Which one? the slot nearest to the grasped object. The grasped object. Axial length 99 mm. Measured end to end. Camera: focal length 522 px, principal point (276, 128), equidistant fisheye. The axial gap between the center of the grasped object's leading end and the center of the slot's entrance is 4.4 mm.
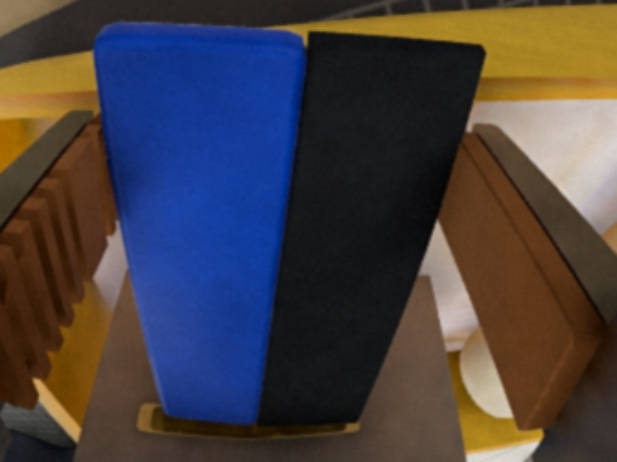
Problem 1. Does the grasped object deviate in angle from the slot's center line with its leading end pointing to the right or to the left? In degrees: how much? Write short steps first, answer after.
Leading end at (262, 417)
50 mm back along its center line: (278, 301)
If it were straight, that would be at (257, 297)
The difference has a component of 20.4 px to the right
At about 5.86 px/mm, that's 20.4 / 5.86 = 3.5 mm
Its rear end leans asin(3.5 / 50) = 4° that way, so its leading end points to the left
=> left, 4°
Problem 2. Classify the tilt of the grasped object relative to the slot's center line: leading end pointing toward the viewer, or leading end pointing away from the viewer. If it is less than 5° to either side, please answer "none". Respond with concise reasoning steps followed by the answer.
Leading end at (262, 417)
50 mm back along its center line: (278, 301)
If it were straight, that would be at (257, 297)
The difference has a component of 4.6 px toward the viewer
At about 4.58 px/mm, that's 4.6 / 4.58 = 1.0 mm
Its rear end leans asin(1.0 / 50) = 1° that way, so its leading end points away from the viewer
=> none
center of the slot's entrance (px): (247, 425)
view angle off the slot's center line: 24°
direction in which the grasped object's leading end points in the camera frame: [-0.07, 0.82, 0.57]
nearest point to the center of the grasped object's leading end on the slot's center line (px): (246, 418)
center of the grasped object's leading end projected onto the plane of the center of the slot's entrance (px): (263, 424)
